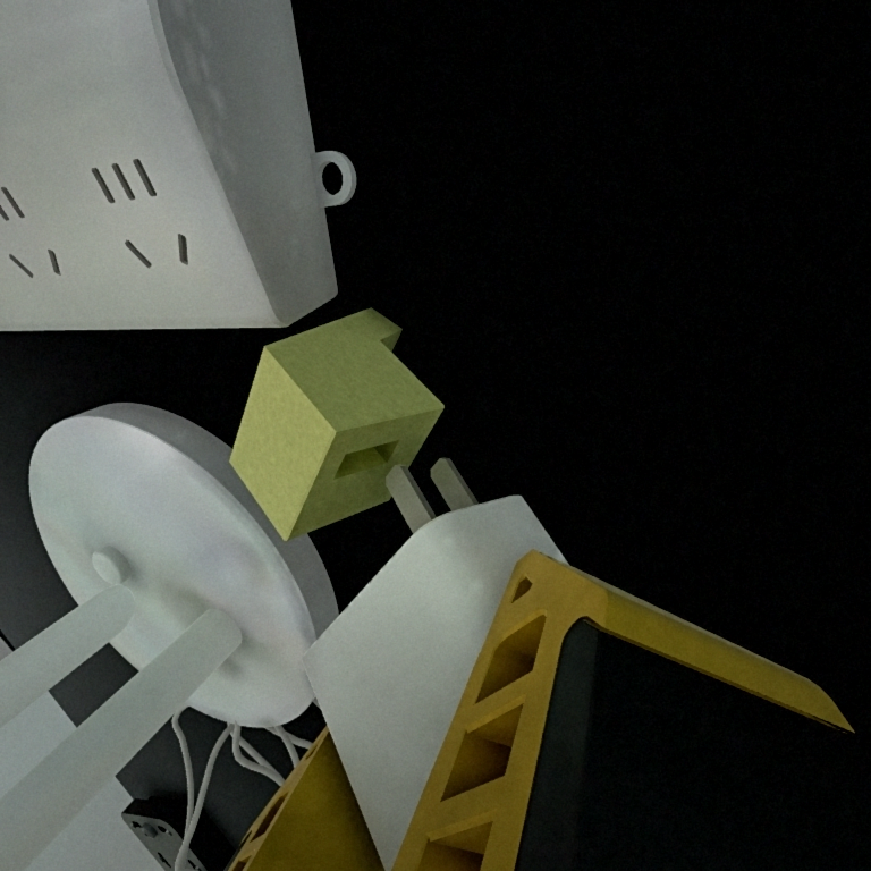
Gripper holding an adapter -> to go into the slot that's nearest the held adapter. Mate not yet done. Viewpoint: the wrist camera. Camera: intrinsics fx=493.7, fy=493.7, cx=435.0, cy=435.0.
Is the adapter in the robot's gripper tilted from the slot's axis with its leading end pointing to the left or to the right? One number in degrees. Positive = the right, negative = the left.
10
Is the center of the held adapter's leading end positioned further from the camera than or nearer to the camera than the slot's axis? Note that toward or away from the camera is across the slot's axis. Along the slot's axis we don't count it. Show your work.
Leading end at x=416, y=466, slot at x=367, y=458
Gap along the axis ≈ 6.9 mm
Pushed straight in, it lands at x=396, y=444
Its miss has a component of 7.8 px further from the camera
Scale that way ≈ 1.99 px/mm
Offset = 7.8 / 1.99 = 3.9 mm
=> Further
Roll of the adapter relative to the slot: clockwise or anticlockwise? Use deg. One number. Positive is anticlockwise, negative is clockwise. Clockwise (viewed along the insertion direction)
-1
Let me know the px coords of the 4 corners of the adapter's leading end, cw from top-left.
x=397, y=461, x=447, y=454, x=432, y=471, x=383, y=480
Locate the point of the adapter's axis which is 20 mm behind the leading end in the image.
x=465, y=548
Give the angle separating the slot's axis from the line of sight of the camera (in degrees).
65
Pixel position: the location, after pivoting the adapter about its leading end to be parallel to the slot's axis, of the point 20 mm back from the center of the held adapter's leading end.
x=479, y=538
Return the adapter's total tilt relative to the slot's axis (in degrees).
10
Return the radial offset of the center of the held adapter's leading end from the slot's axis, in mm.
7.6
